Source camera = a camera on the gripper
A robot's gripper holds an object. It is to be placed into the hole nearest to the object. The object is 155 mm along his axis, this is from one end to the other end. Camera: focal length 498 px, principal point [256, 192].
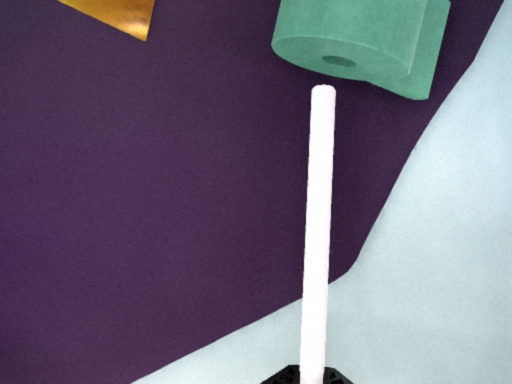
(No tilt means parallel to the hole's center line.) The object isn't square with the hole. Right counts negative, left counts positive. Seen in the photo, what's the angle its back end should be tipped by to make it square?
10°

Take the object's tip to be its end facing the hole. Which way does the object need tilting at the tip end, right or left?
Right

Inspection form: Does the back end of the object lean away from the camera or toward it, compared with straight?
The back end leans 5° toward the camera.

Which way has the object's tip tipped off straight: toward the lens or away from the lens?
Away from the lens, by 5°.

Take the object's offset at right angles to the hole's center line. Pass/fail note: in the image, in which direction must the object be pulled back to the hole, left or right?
Right

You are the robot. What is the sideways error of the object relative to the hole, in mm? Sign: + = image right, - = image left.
-3.1 mm

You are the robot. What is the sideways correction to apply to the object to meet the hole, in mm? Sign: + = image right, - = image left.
+3.1 mm
